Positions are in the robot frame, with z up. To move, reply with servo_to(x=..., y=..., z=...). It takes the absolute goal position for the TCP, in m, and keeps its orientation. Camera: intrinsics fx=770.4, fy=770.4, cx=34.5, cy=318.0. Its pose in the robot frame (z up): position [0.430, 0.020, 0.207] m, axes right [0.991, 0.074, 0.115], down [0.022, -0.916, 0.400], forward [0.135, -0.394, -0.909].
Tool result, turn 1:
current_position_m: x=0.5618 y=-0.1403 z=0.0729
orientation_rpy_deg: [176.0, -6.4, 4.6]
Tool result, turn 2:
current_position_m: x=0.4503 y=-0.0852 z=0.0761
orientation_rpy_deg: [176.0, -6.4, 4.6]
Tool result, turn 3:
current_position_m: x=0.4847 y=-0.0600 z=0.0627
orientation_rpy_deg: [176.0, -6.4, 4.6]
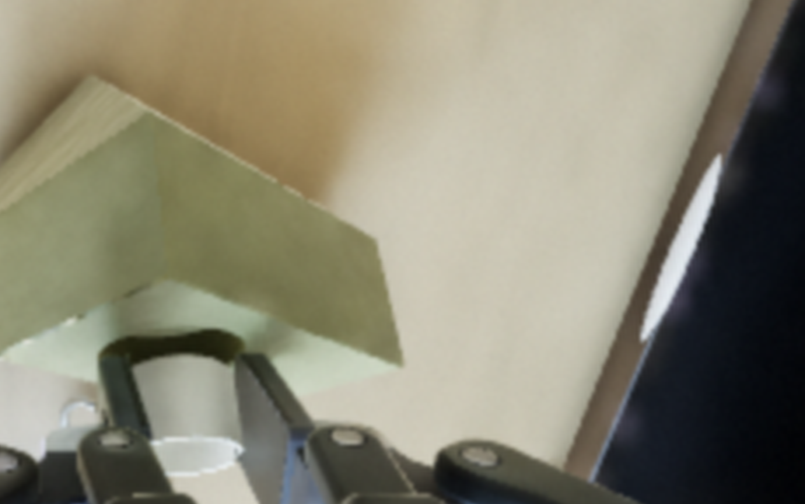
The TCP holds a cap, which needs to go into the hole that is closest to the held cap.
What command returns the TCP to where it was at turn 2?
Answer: servo_to(x=0.4503, y=-0.0852, z=0.0761)
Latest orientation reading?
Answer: [176.0, -6.4, 4.6]
